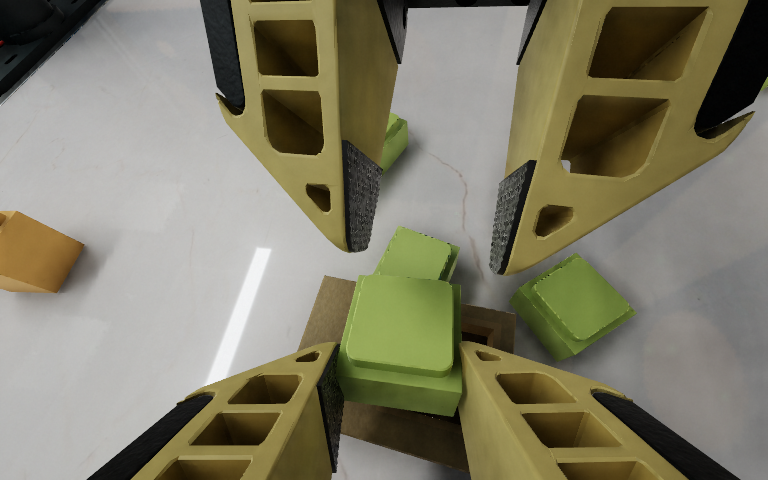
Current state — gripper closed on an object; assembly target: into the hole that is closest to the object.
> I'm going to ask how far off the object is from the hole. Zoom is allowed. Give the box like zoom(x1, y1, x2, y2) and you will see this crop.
zoom(220, 130, 570, 480)
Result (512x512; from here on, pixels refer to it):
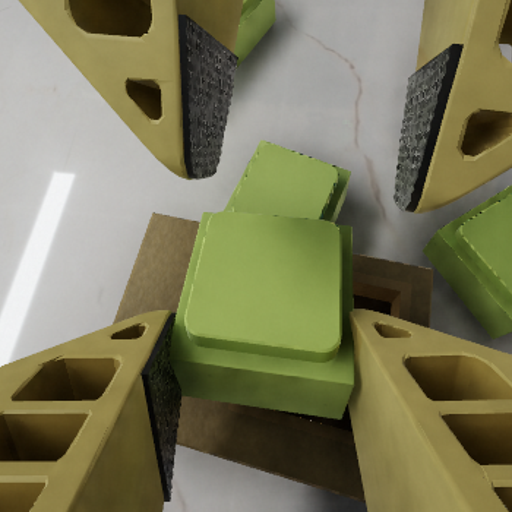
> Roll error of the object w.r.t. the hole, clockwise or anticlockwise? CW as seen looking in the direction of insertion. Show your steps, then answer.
Across its bottom, its midline runs from (196, 320) to (341, 338)
Matched to the hole, that would run from (198, 312) to (341, 347)
So it's rolled about 7° anticlockwise
So: anticlockwise
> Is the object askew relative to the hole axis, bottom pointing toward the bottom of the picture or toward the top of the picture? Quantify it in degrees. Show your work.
Bottom at (267, 329)
20 mm back along its center line: (267, 282)
If it were straight, that would be at (261, 311)
The difference has a component of 29.6 px toward the top of the picture
At about 5.52 px/mm, that's 29.6 / 5.52 = 5.4 mm
Its top leans asin(5.4 / 20) = 16° that way, so its bottom points toward the bottom of the picture
So: down, 16°
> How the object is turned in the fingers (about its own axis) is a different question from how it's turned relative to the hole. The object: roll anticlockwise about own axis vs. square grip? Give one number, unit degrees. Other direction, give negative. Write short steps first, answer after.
Across its bottom, its midline runs from (196, 320) to (341, 338)
Square in the fingers, that would run from (195, 330) to (340, 328)
So it's rolled about 8° clockwise
So: -8
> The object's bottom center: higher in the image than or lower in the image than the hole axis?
higher
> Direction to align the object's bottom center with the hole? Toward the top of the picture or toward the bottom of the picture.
down
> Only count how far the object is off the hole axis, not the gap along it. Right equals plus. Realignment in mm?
12.4 mm
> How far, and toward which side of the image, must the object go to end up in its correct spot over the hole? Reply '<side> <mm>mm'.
right 12.4mm
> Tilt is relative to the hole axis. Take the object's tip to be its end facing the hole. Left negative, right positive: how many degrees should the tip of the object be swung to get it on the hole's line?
4°
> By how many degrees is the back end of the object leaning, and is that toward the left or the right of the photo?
4°, toward the right.
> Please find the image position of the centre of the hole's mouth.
(323, 344)
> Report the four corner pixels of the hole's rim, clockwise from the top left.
(270, 263), (401, 291), (387, 442), (240, 400)
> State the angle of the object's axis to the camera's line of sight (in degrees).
24°
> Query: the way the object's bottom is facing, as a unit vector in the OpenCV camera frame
[0.04, 0.70, 0.72]
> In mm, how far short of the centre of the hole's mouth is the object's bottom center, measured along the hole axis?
Can't tell exactly from nearly end-on: probably 2 to 15 mm. A look from the side would help.
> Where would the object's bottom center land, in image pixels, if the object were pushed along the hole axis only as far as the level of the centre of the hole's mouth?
(270, 336)
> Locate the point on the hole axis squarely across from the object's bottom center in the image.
(325, 337)
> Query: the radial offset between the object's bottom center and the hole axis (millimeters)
12.6 mm
